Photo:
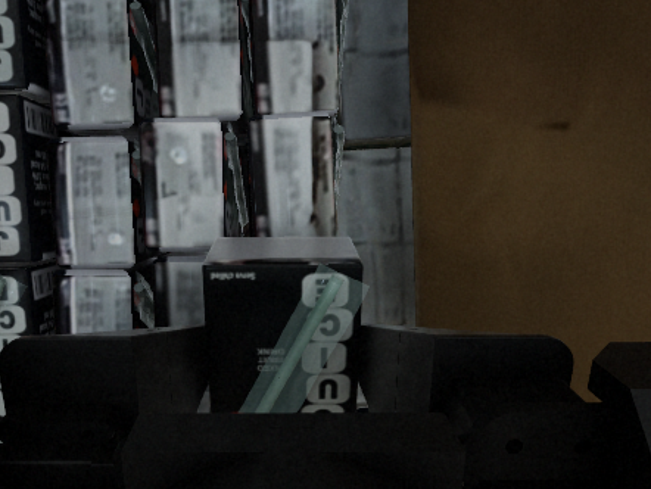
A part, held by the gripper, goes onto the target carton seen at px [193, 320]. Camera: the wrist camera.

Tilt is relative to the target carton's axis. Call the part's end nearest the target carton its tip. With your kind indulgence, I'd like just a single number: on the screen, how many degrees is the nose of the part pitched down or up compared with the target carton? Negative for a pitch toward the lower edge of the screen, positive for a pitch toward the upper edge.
+11°

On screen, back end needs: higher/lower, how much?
Higher, 11°

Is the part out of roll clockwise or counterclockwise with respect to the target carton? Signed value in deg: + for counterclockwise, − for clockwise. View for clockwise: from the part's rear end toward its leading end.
0

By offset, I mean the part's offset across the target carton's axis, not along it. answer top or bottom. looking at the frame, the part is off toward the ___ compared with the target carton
top

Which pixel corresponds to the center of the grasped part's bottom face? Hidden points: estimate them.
(283, 315)

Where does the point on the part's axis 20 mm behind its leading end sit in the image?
(283, 339)

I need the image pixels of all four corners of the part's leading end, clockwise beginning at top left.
(215, 236), (350, 235), (344, 387), (223, 387)

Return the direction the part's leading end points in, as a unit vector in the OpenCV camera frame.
[0.02, -0.33, 0.94]

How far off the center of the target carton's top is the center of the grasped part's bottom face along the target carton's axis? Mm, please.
9.6 mm

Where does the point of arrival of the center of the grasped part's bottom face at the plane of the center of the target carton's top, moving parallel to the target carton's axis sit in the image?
(283, 310)

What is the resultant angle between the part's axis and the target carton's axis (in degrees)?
11

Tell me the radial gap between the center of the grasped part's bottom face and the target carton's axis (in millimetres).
35.2
